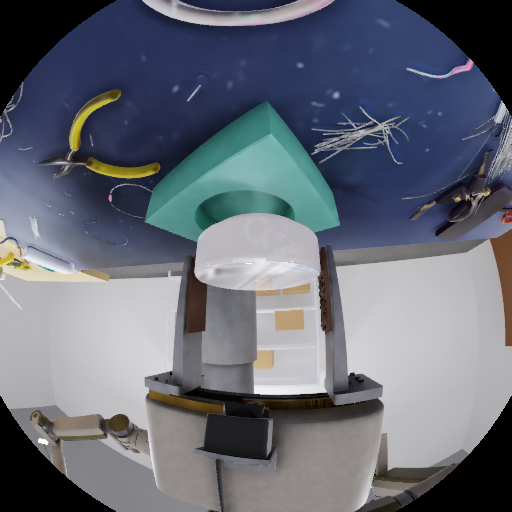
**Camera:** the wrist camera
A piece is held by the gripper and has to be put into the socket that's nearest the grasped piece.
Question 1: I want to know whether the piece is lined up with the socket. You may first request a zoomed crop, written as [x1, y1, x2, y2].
[150, 90, 380, 320]
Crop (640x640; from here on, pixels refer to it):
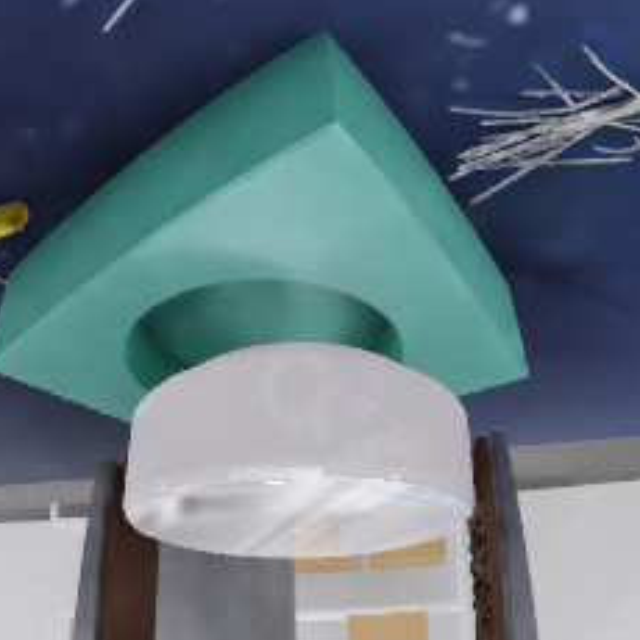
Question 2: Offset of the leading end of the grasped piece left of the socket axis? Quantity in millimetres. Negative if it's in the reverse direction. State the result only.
-9
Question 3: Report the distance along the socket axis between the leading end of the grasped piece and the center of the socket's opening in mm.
22 mm
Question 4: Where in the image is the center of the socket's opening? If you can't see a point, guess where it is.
(263, 365)
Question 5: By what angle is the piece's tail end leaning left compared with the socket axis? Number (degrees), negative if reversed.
1
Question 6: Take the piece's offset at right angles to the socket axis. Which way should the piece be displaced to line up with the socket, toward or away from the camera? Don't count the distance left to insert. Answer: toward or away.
away
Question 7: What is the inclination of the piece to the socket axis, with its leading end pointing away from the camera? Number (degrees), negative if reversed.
1
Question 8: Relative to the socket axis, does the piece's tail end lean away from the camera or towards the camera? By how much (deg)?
1° towards
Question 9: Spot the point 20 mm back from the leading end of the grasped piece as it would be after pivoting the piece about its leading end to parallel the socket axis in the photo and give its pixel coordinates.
(302, 488)
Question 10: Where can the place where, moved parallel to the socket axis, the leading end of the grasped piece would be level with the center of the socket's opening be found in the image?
(298, 332)
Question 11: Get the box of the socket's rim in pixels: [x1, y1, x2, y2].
[124, 278, 403, 420]
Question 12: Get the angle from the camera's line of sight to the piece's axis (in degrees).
65
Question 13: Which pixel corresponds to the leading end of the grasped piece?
(300, 409)
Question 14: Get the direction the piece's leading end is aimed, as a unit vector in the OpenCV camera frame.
[0.00, -0.94, 0.34]
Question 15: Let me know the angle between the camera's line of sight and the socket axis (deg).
61
